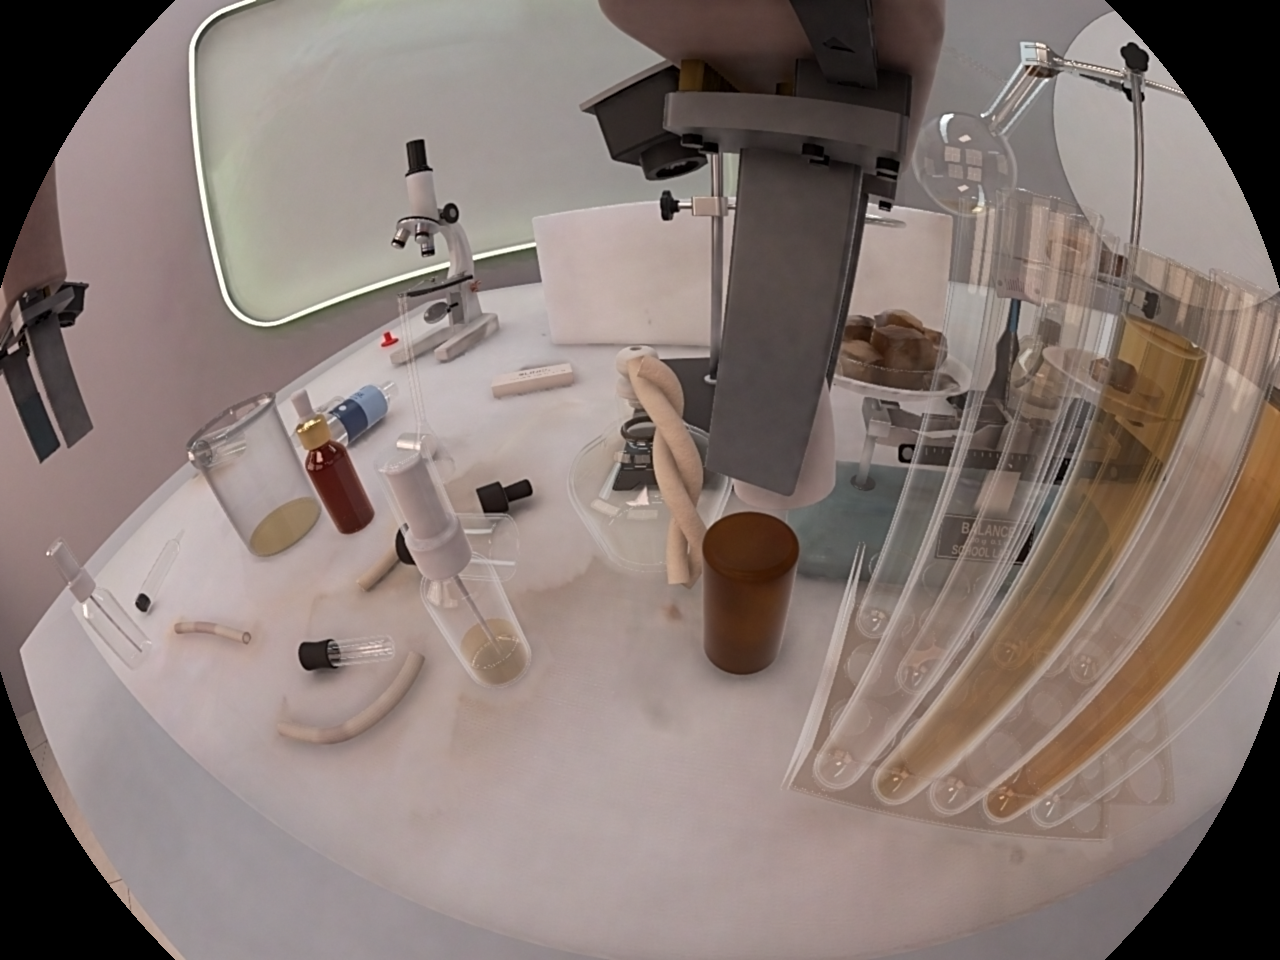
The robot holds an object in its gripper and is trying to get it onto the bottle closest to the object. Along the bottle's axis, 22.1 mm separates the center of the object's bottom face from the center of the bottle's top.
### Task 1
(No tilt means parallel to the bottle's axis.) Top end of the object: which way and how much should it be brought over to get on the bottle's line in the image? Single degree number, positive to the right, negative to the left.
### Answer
8°

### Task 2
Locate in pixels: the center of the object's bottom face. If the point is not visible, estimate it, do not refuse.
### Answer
(784,483)

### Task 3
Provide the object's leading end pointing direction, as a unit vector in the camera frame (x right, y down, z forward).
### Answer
[0.21, 0.88, 0.44]

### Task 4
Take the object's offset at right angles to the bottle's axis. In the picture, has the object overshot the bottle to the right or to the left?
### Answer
It has overshot to the right.

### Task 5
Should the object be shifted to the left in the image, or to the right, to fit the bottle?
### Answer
It should be shifted to the left.

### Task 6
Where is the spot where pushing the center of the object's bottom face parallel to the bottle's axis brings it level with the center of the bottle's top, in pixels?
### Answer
(778,540)

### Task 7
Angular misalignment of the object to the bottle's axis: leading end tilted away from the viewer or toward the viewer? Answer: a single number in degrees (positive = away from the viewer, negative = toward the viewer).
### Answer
-6

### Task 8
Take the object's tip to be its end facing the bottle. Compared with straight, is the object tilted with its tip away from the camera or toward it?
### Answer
It's tilted with its tip toward the camera.

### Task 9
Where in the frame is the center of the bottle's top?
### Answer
(751,538)
